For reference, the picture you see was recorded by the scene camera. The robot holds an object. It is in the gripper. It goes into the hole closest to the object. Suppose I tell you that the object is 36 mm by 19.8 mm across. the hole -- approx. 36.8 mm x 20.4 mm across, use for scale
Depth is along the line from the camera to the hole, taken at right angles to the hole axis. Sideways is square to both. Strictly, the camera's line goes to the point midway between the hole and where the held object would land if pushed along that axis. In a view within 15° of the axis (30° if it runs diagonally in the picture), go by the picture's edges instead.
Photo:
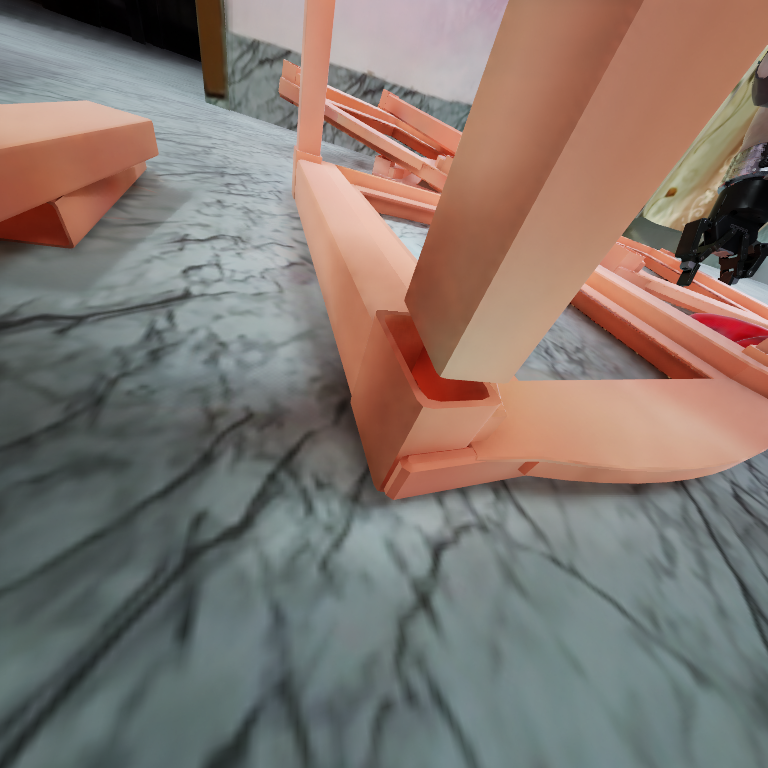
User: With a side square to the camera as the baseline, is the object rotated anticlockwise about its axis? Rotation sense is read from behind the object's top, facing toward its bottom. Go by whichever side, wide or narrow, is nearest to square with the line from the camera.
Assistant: yes
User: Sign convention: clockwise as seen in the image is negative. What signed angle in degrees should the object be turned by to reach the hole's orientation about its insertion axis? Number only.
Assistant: 7
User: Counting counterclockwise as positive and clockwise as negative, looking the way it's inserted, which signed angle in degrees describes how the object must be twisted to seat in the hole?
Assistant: 7°
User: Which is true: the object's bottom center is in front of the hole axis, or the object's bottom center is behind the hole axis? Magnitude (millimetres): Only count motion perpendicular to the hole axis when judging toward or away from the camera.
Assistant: 3.6 mm behind
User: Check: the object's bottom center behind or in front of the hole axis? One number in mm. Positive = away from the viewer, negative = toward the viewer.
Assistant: 3.6
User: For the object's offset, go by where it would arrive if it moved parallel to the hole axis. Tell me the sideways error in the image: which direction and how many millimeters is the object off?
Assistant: Right, 2.5 mm
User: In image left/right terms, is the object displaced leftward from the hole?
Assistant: No
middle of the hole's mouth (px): [432, 352]
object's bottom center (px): [450, 335]
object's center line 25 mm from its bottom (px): [498, 242]
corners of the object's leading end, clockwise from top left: [402, 297], [458, 307], [511, 384], [438, 378]
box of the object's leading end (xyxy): [402, 297, 511, 384]
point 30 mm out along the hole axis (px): [485, 241]
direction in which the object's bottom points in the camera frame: [-0.27, 0.71, 0.65]
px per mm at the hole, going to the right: 3.6
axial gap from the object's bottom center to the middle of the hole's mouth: 5.0 mm
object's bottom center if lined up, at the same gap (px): [439, 337]
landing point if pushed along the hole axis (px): [443, 350]
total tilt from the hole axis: 0°
